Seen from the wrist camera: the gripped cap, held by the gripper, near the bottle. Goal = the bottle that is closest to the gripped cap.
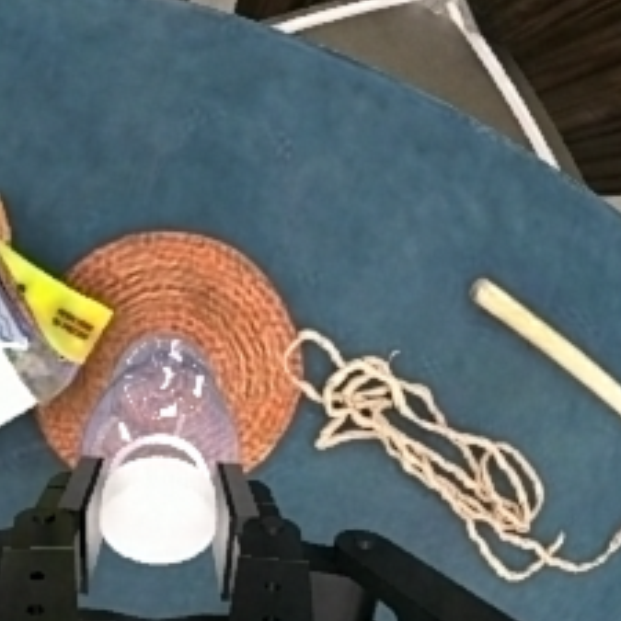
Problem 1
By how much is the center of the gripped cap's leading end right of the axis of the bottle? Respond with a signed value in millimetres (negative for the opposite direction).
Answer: +0.3
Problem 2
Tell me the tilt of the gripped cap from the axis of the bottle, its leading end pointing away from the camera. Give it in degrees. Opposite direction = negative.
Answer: -21
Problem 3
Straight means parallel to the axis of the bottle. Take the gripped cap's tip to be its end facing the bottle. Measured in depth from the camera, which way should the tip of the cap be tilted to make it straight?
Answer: Away from the camera
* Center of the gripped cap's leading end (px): x=159, y=499
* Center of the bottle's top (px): x=158, y=484
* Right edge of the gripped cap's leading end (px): x=216, y=501
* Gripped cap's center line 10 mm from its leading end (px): x=157, y=526
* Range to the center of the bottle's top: 16.8 cm
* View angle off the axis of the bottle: 22 deg
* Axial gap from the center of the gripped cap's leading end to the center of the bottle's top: 11.5 mm
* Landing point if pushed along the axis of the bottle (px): x=159, y=484
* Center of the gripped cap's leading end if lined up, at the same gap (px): x=158, y=499
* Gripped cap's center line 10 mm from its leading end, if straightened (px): x=158, y=515
